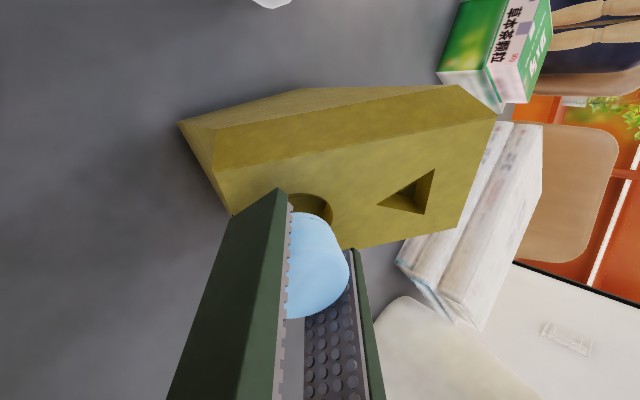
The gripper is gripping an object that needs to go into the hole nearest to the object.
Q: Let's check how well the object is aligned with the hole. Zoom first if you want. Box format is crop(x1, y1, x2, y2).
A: crop(190, 120, 370, 300)
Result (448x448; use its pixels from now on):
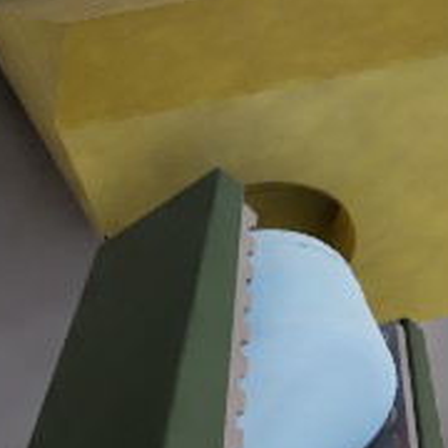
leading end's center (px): (254, 318)
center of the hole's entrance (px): (262, 253)
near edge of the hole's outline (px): (251, 183)
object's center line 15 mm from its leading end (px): (276, 394)
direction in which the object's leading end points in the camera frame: [-0.27, -0.52, 0.81]
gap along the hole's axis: 16.9 mm
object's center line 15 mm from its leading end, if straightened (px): (268, 409)
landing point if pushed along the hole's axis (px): (240, 235)
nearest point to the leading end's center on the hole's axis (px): (278, 335)
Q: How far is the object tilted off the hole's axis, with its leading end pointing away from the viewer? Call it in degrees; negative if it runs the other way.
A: +11
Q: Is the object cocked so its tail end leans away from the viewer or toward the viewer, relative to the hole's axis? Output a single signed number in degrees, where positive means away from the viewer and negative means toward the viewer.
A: -11
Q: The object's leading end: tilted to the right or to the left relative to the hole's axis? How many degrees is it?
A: left, 5 degrees
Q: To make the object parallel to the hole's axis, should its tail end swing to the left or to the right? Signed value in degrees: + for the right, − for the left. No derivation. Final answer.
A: -5
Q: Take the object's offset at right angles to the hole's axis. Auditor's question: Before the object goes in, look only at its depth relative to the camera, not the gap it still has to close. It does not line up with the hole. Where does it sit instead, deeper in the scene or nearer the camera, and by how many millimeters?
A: Nearer the camera, 5.3 mm
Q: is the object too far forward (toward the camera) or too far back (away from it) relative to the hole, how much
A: too far forward, 5.3 mm
